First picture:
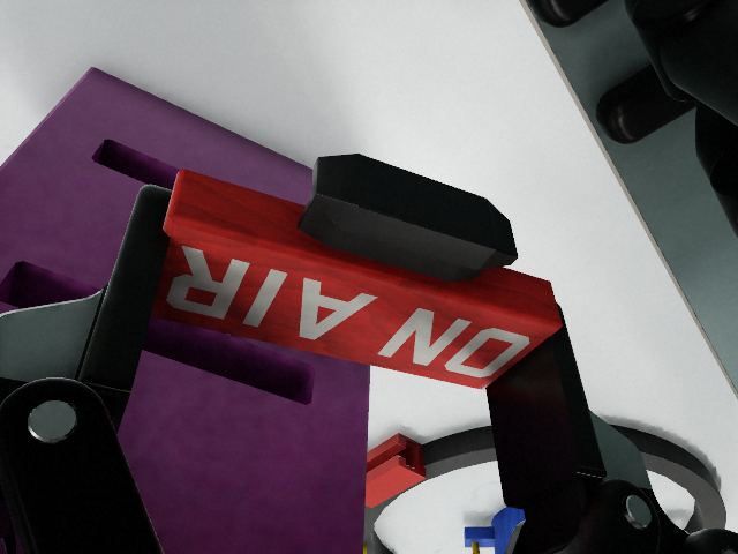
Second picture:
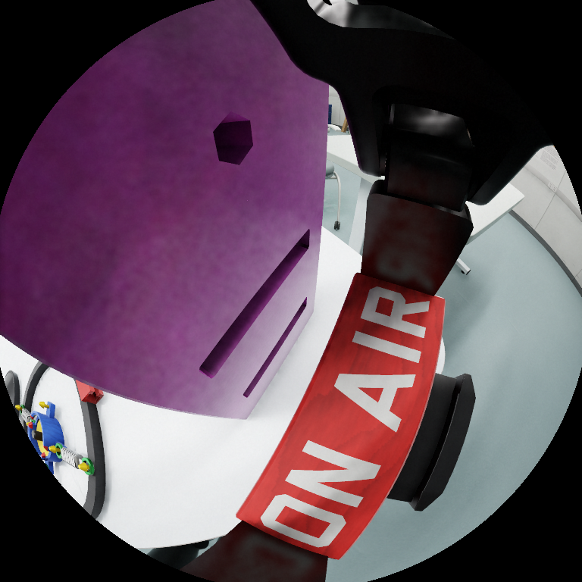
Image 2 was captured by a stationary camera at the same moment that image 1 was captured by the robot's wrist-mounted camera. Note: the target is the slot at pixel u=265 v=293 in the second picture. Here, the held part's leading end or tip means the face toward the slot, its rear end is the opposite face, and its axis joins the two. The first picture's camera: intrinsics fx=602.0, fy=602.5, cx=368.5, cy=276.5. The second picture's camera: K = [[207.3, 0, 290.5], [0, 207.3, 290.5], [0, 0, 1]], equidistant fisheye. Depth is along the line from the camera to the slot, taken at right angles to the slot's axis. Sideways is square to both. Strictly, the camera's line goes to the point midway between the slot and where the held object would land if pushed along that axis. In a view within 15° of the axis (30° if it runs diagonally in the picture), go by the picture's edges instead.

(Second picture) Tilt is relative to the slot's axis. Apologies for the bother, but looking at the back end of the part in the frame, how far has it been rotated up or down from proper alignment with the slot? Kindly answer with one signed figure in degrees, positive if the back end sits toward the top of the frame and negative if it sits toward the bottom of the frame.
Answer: +5°
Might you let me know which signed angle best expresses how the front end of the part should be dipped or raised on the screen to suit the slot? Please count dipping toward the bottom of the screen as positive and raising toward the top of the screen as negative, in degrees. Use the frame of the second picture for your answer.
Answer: -5°
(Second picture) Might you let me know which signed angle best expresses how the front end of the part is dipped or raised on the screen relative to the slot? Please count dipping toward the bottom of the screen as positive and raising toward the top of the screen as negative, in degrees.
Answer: +5°
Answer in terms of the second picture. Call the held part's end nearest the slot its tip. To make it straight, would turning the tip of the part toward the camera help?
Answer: Yes
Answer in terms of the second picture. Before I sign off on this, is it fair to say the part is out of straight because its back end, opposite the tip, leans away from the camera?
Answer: No
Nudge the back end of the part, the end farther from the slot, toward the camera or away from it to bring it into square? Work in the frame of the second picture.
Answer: Away from it
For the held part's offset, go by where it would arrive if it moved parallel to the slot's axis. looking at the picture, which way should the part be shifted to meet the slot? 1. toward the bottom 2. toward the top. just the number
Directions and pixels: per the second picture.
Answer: 2
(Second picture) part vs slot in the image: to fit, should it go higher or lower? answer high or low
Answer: high
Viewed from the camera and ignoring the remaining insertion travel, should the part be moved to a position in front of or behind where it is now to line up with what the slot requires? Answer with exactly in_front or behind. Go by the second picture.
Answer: behind
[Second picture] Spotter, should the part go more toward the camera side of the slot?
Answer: No
